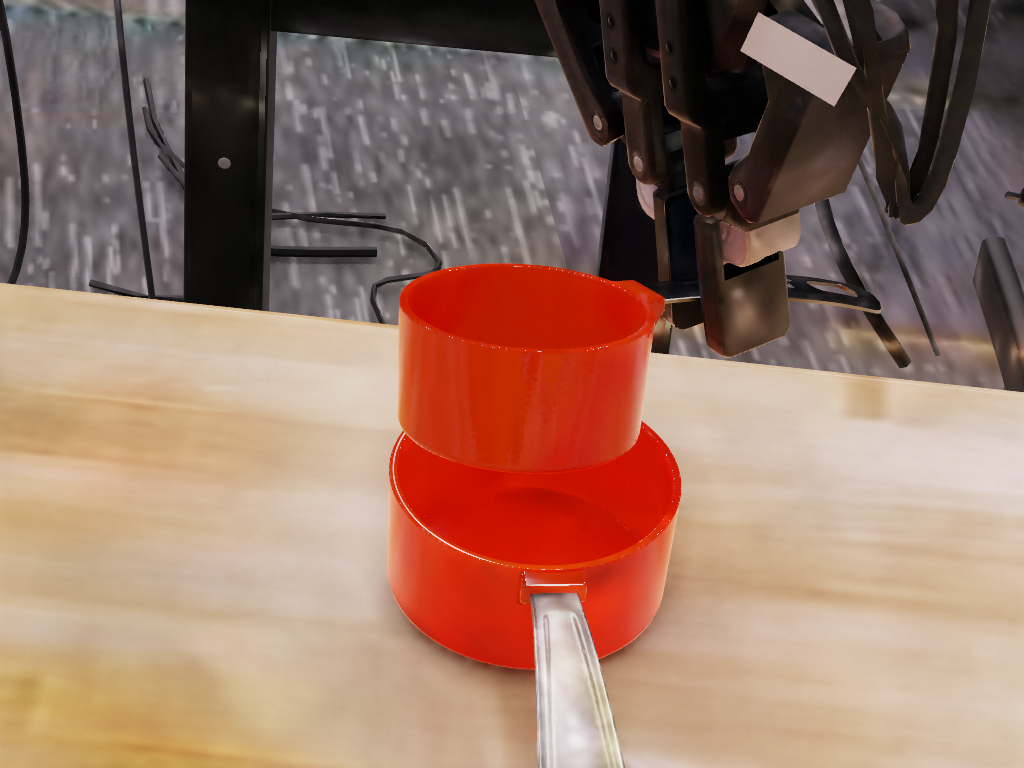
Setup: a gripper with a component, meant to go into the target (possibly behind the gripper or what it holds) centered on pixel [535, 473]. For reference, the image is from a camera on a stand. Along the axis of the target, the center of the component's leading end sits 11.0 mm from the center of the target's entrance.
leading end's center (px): (518, 428)
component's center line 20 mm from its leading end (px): (523, 352)
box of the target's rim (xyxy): [397, 389, 672, 564]
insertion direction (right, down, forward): [-0.07, 0.80, 0.60]
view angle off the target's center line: 51°
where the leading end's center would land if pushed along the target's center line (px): (515, 462)
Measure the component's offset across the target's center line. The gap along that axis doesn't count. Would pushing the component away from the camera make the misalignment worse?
Yes
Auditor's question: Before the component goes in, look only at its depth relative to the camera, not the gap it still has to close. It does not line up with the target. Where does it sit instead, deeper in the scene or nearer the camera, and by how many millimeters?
Deeper in the scene, 3.4 mm
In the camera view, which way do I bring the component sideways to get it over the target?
To the right
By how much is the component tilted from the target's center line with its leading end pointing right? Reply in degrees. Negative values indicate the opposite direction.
1
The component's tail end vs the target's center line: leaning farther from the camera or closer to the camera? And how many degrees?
15° farther
